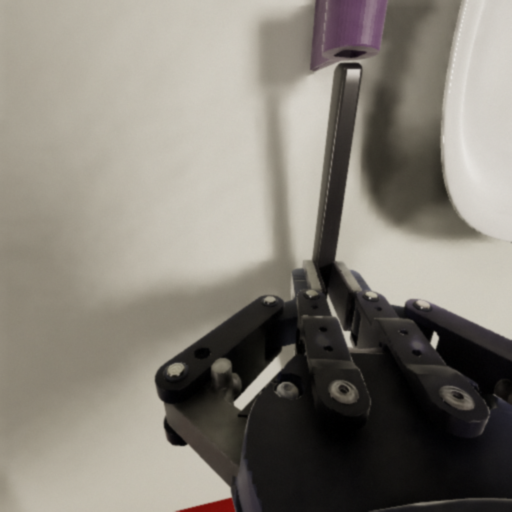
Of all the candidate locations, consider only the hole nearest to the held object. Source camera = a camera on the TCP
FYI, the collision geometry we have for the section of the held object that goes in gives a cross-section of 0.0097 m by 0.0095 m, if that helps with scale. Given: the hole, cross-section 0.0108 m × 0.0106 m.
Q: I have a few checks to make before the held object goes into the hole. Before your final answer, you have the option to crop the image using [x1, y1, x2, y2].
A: [290, 0, 440, 150]
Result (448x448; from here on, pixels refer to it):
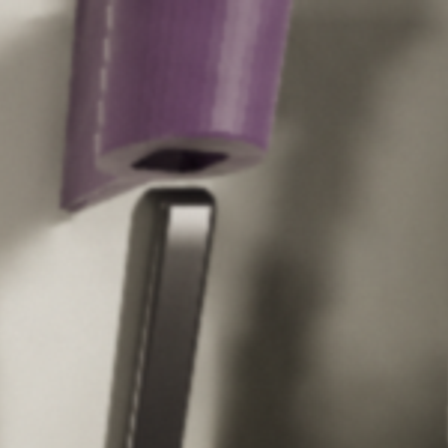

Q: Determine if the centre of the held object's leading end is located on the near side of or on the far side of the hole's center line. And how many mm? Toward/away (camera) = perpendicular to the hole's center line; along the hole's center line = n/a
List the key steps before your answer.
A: Leading end at (176, 186), hole at (178, 161)
Gap along the axis ≈ 3.4 mm
Pushed straight in, it lands at (180, 155)
Its miss has a component of 5.6 px to the near side
Scale that way ≈ 2.01 px/mm
Offset = 5.6 / 2.01 = 2.8 mm
=> 2.8 mm to the near side

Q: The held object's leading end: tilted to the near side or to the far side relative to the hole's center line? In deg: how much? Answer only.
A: 8° to the near side

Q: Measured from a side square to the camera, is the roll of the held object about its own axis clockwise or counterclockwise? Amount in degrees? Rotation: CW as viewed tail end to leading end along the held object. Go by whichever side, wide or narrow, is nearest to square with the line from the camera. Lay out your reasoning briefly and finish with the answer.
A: Across its leading end, its midline runs from (145, 186) to (208, 186)
Square to the camera, that would run from (141, 187) to (212, 185)
So it's rolled about 27° clockwise
=> 27° clockwise

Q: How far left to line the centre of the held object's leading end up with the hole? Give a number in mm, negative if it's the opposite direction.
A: +0.2

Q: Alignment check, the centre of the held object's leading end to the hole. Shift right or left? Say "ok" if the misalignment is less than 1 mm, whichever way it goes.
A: ok

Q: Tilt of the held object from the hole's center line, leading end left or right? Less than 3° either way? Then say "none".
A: none
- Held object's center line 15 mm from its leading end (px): (159, 314)
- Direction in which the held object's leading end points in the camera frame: [-0.01, -0.85, -0.52]
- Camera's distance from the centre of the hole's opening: 14.4 cm
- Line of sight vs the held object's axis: 87°
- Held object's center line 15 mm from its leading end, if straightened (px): (160, 313)
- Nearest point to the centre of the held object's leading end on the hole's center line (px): (174, 191)
